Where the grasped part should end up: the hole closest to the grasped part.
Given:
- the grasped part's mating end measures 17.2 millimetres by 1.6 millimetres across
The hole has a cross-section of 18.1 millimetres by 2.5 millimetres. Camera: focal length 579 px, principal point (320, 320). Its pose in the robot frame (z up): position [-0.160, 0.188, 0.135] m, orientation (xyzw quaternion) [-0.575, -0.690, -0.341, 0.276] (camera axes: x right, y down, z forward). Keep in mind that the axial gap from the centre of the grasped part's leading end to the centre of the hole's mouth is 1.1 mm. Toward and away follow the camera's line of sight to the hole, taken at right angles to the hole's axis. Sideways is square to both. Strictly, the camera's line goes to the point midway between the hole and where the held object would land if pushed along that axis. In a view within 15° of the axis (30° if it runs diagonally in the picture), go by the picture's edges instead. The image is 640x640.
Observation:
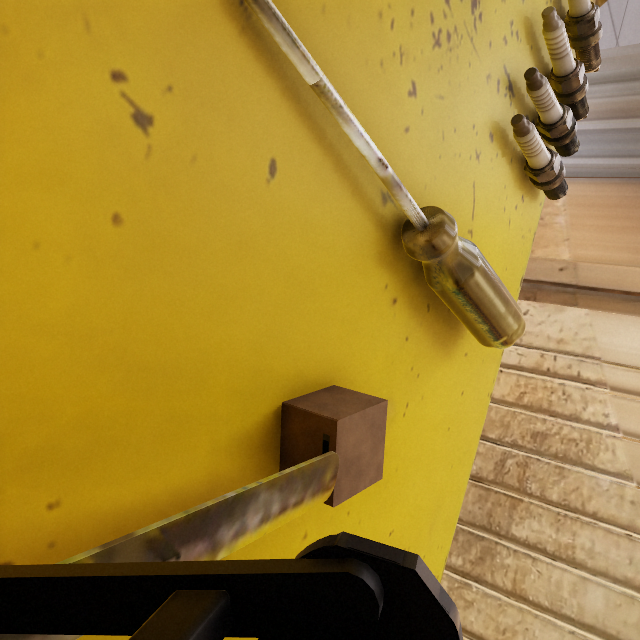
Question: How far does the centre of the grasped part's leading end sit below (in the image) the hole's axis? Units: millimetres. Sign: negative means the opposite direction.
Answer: 3.9

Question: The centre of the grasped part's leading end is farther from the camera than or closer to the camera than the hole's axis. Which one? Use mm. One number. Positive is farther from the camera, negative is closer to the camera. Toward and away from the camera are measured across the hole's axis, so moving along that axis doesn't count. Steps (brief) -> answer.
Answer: Leading end at (335, 472), hole at (324, 465)
Gap along the axis ≈ 1.1 mm
Pushed straight in, it lands at (337, 471)
Its miss has a component of 8.9 px closer to the camera
Scale that way ≈ 2.13 px/mm
Offset = 8.9 / 2.13 = 4.2 mm
So: -4.2

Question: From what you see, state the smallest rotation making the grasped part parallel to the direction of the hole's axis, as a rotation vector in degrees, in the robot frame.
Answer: [8, 2, 8]

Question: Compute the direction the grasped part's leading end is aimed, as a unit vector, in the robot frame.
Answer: [-0.08, 0.99, -0.14]

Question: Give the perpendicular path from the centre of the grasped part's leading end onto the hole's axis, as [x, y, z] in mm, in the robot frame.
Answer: [-0.5, -0.1, -5.7]

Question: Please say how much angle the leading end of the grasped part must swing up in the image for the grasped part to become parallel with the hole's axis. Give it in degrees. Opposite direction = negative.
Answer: 1

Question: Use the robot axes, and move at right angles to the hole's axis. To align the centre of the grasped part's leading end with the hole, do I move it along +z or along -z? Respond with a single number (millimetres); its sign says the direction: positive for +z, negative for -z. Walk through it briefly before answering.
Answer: Move down in the image ≈ -3.9 mm, along [0.77, 0.18, 0.62]
Move farther from the camera ≈ 4.2 mm, along [0.60, 0.14, -0.79]
z: -3.9 × 0.62 + 4.2 × -0.79 = -5.7 mm
So: -5.7

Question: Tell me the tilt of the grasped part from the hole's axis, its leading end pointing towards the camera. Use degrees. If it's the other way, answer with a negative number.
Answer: -12

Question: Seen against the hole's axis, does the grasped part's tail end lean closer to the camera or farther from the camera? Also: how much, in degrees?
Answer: closer, 12 degrees

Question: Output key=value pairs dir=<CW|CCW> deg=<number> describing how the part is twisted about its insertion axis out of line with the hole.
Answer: dir=CW deg=4

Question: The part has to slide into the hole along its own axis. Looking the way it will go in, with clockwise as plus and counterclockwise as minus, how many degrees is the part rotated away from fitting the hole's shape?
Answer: +4°

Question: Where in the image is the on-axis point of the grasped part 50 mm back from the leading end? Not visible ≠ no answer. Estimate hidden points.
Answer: (244, 515)

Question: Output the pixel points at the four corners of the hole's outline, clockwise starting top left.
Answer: (323, 439), (328, 441), (326, 490), (320, 488)

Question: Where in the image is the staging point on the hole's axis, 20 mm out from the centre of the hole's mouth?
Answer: (285, 484)
